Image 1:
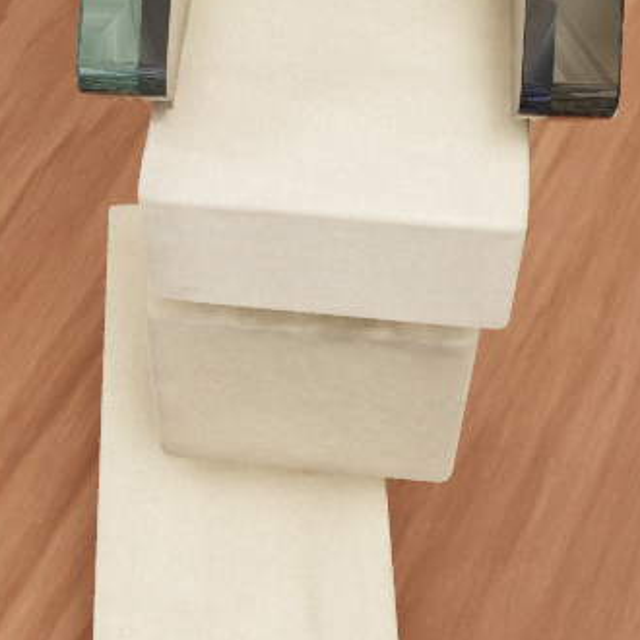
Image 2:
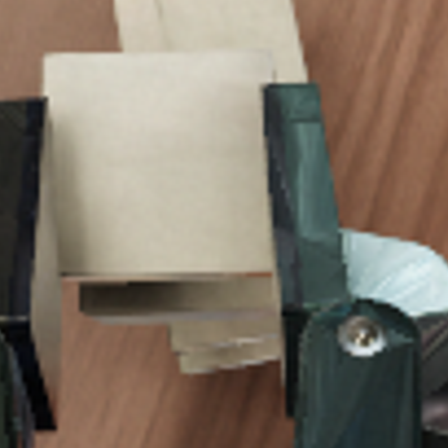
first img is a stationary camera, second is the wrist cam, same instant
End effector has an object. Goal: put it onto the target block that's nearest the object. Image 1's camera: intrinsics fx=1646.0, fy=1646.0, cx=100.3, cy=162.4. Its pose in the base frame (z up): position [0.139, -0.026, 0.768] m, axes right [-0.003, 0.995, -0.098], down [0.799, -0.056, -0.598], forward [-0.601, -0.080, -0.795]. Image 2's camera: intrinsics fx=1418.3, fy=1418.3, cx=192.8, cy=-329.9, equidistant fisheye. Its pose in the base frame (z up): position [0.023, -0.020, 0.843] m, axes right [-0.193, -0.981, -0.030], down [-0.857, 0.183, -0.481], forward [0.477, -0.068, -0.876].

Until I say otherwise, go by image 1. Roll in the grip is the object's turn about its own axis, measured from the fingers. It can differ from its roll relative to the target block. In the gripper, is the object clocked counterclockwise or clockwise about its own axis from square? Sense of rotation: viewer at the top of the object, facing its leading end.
Clockwise
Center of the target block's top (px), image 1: (320, 184)
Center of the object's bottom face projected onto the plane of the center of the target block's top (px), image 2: (167, 181)
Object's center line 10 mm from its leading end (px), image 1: (341, 105)
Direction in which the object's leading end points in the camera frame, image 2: [0.03, 0.47, 0.88]
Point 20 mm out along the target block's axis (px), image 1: (322, 42)
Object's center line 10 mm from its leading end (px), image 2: (161, 165)
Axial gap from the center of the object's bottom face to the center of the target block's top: 6.0 mm
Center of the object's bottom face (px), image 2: (165, 175)
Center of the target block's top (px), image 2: (181, 205)
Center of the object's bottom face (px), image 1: (338, 177)
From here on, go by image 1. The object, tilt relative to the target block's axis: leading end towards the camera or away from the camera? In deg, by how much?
Towards, 1°
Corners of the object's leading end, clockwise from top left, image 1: (192, 42), (515, 63), (509, 335), (146, 301)
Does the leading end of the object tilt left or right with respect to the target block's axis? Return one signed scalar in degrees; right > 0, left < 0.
0
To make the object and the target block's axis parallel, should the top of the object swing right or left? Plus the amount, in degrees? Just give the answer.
0°
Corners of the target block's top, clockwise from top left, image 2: (73, 102), (281, 93), (294, 307), (77, 316)
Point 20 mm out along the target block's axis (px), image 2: (175, 185)
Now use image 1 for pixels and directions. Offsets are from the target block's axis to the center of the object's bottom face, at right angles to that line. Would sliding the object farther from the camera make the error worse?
No
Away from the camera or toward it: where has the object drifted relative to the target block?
Toward it
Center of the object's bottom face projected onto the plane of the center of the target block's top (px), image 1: (337, 216)
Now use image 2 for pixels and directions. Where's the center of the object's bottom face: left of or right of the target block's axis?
Left
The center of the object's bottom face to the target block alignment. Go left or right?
Right
